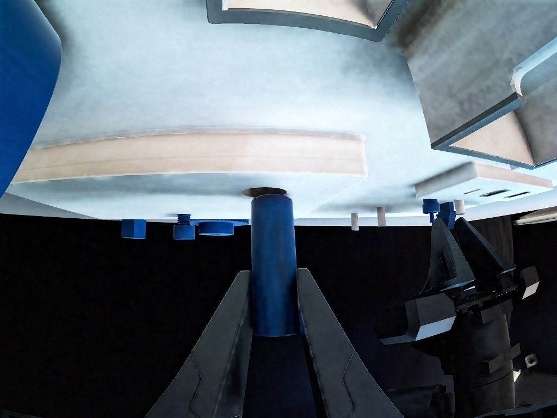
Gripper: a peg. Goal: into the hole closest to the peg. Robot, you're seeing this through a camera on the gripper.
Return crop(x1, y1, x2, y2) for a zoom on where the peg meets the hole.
crop(190, 120, 420, 350)
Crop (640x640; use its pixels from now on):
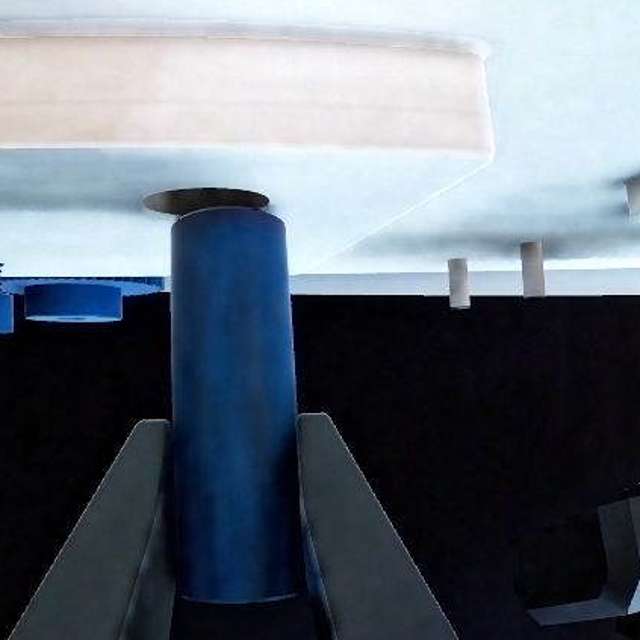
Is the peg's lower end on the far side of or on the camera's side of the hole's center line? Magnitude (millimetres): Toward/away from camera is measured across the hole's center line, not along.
5 mm to the far side
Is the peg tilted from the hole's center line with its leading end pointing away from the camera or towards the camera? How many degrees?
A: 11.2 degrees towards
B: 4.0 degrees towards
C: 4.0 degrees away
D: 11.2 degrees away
D
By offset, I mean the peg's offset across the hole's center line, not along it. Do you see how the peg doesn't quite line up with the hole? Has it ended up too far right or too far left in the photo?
It's ended up too far right.
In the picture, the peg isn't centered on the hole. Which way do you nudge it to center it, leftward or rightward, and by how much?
Leftward, 3 mm
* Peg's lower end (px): (227,227)
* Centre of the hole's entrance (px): (205,203)
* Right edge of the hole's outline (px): (268,202)
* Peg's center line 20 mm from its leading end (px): (232,369)
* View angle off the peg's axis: 68.1 degrees
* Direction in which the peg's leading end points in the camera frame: [-0.04, -0.94, 0.34]
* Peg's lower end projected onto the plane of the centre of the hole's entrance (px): (227,211)
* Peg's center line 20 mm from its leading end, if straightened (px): (231,372)
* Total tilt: 11.2 degrees
